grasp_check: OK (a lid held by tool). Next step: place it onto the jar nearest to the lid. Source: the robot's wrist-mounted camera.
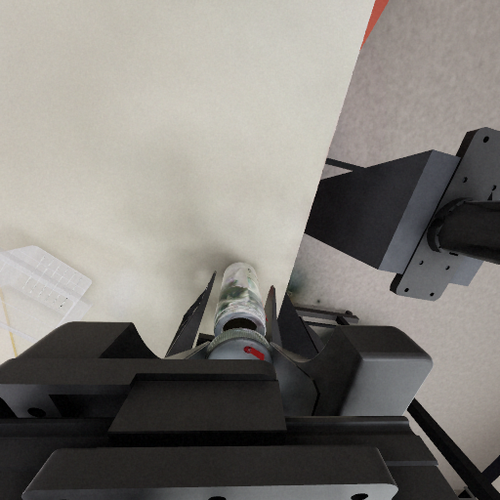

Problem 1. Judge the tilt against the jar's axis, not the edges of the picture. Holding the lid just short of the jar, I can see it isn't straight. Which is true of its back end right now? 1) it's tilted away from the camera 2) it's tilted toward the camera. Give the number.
2

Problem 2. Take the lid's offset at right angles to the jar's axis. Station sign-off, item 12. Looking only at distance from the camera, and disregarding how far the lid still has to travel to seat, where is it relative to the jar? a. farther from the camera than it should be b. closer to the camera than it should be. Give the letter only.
a

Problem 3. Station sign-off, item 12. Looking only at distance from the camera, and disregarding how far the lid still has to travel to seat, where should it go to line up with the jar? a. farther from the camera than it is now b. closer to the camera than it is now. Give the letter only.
b
